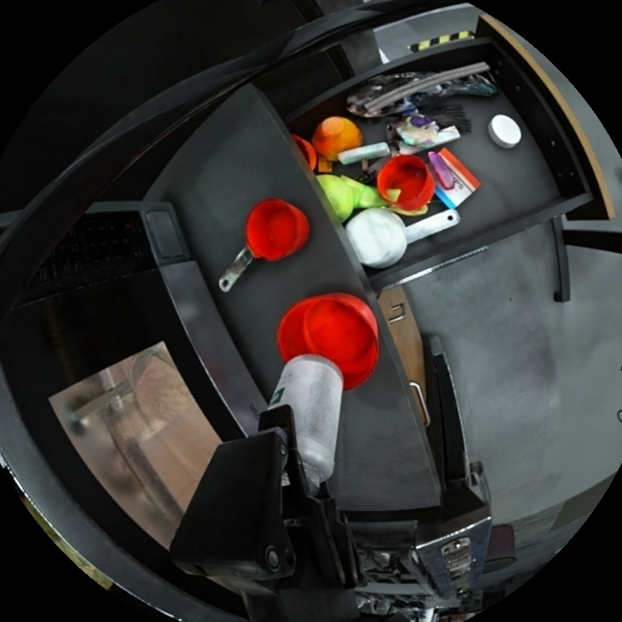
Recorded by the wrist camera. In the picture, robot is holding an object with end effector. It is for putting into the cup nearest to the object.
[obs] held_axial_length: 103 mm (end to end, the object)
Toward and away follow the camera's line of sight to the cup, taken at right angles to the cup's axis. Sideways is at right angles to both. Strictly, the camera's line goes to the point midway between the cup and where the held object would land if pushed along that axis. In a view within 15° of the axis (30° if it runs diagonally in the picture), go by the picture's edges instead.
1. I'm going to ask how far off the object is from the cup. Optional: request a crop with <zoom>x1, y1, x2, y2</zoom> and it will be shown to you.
<zoom>160, 230, 490, 560</zoom>
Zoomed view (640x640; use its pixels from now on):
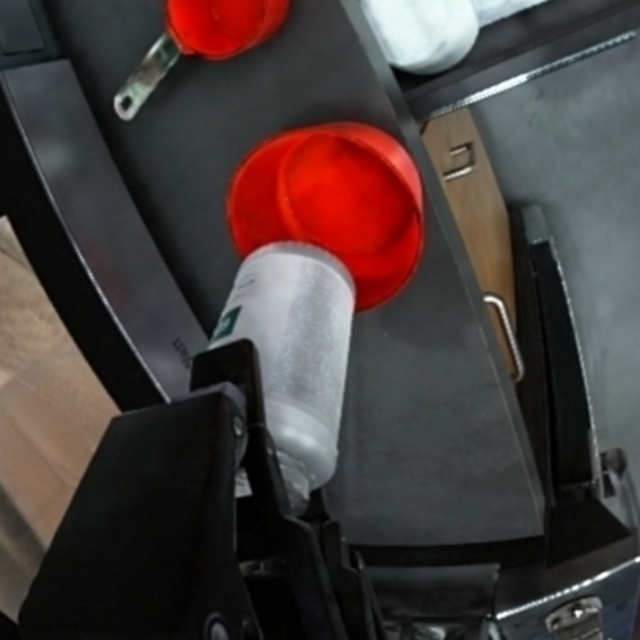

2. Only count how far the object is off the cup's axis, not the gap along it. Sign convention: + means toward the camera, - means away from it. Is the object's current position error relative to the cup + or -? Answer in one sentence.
The error is -.

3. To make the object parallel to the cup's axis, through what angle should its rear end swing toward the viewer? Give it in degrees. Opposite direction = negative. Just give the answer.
0

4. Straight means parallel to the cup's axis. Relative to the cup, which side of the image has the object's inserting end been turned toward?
Left

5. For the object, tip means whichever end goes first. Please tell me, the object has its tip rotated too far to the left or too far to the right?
Too far to the left.

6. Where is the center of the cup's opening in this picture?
(317, 230)

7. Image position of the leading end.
(297, 285)

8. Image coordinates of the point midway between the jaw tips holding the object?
(257, 396)

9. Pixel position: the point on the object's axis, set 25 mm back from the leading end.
(287, 324)

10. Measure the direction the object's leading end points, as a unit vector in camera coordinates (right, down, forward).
[0.17, -0.42, 0.89]

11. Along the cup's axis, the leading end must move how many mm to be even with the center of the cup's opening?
12.5 mm

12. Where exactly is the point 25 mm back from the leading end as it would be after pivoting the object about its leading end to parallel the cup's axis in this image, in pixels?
(274, 315)

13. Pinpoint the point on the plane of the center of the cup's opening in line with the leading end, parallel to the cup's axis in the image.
(306, 271)

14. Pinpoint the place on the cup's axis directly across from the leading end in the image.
(307, 242)
